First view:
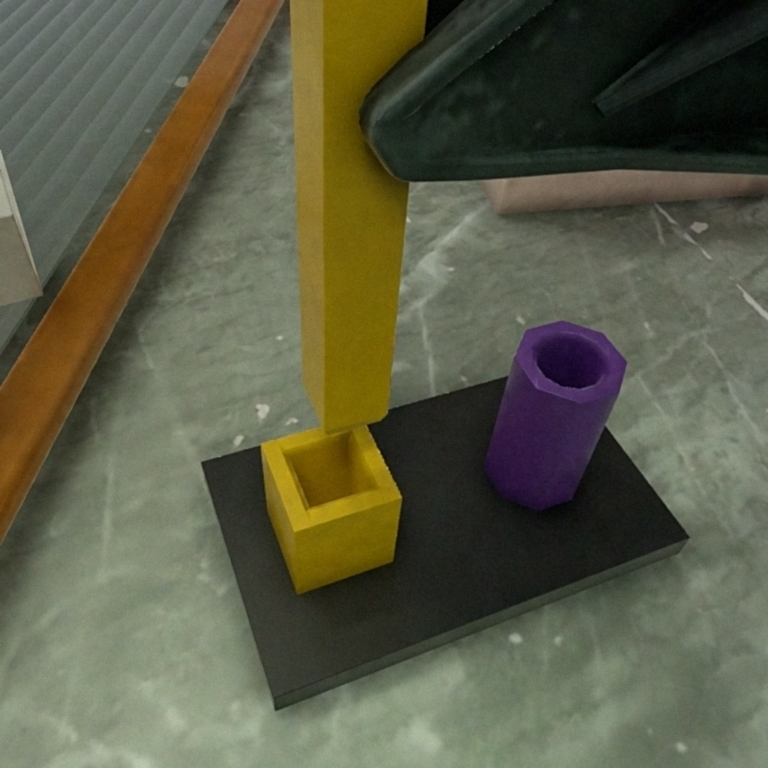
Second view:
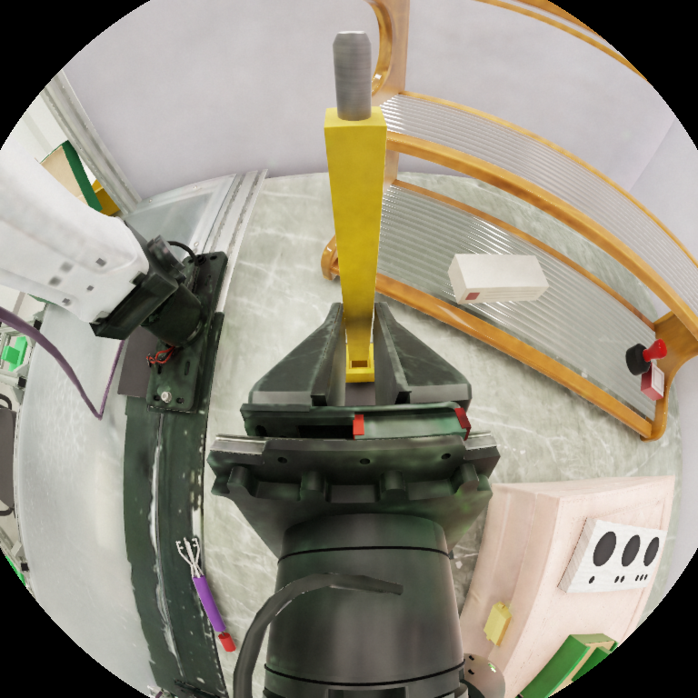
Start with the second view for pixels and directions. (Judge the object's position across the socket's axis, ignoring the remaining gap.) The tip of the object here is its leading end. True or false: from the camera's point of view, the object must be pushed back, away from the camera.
True
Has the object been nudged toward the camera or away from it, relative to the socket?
Toward it
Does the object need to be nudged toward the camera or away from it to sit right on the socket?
Away from it
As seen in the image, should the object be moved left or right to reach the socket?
Right
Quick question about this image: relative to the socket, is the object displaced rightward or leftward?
It's displaced leftward.
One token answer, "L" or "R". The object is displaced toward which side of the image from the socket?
L
